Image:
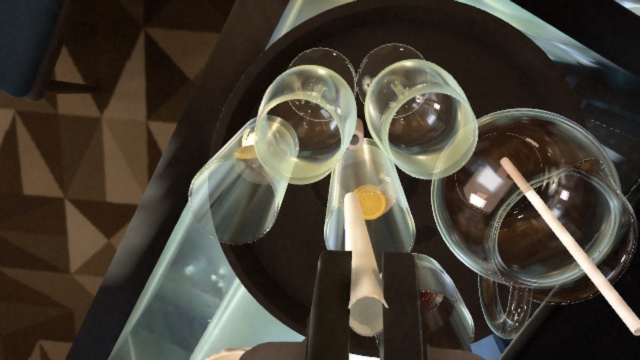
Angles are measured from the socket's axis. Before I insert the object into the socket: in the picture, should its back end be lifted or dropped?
Dropped
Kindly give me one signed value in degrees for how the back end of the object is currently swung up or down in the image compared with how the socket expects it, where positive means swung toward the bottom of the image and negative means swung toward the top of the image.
-13°
